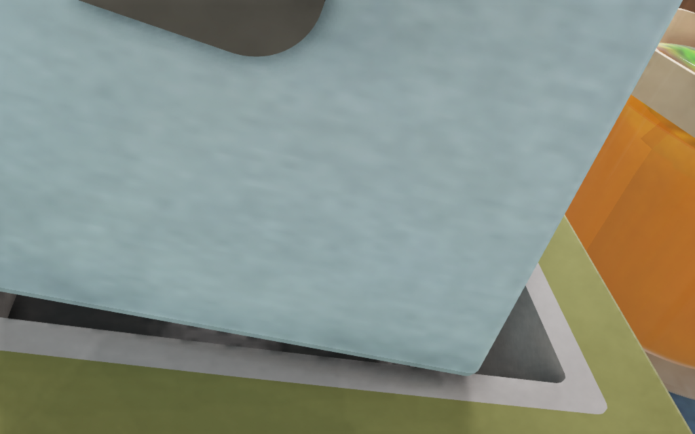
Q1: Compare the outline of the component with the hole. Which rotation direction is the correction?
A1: Counterclockwise
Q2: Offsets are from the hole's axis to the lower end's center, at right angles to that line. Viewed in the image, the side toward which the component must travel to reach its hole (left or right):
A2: Right
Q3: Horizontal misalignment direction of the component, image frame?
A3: left
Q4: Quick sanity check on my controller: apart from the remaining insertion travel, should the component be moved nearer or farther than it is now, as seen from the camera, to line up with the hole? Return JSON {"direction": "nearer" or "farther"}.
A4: {"direction": "farther"}
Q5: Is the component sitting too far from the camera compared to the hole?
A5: No
